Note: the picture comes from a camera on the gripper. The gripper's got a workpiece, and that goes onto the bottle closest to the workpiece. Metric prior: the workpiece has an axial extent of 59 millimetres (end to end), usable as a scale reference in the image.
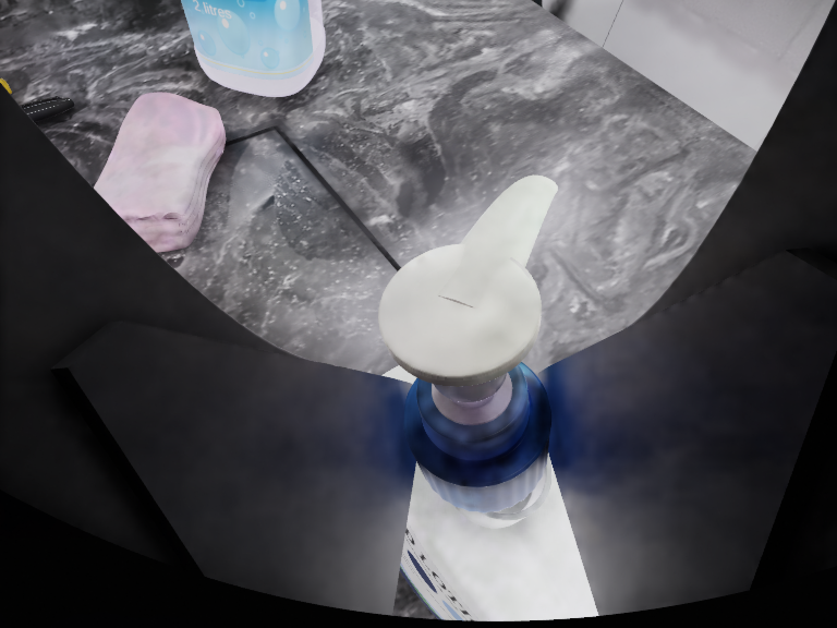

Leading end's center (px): x=482, y=446
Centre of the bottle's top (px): x=501, y=464
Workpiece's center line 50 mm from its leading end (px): x=462, y=330
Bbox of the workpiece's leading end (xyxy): [418, 389, 548, 513]
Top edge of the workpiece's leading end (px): x=478, y=388
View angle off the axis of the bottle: 21°
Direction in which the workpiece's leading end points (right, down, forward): [0.17, 0.58, 0.80]
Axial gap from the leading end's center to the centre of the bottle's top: 10 mm
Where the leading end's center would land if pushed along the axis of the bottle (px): x=473, y=458
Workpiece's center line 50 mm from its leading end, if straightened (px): x=553, y=348

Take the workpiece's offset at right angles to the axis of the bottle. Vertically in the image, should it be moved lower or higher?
Lower

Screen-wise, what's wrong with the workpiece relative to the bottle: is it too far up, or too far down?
It's too far up on the screen.

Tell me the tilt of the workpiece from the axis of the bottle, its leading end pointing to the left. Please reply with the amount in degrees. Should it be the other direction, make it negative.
-15

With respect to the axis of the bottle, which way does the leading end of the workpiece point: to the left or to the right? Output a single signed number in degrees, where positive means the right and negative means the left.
+15

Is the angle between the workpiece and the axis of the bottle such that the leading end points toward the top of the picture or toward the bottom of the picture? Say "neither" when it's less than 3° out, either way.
Down

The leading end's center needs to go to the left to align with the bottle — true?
No

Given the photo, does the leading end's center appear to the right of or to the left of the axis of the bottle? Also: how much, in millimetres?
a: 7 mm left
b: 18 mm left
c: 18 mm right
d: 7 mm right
a
